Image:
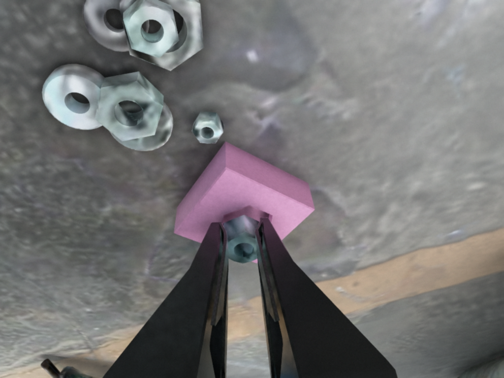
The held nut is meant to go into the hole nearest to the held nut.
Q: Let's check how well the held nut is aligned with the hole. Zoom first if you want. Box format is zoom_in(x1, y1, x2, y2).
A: zoom_in(180, 190, 300, 310)
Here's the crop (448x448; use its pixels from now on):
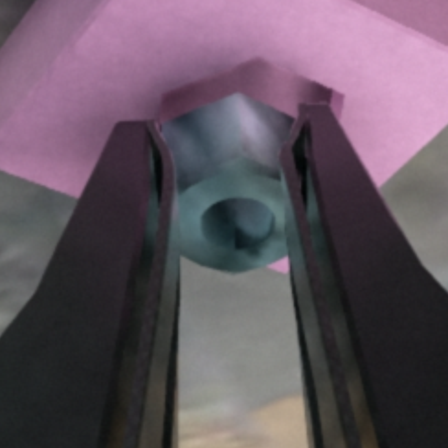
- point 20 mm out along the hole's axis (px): (258,278)
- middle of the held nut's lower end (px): (233,149)
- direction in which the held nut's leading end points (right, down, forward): [-0.06, -0.62, 0.78]
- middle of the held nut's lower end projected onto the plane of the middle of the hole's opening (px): (232,131)
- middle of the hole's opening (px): (249,131)
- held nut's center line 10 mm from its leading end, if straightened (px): (237,221)
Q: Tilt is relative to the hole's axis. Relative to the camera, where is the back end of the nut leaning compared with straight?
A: Toward the camera
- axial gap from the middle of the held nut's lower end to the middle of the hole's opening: 2.6 mm
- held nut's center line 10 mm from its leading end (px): (237,216)
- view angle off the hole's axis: 48°
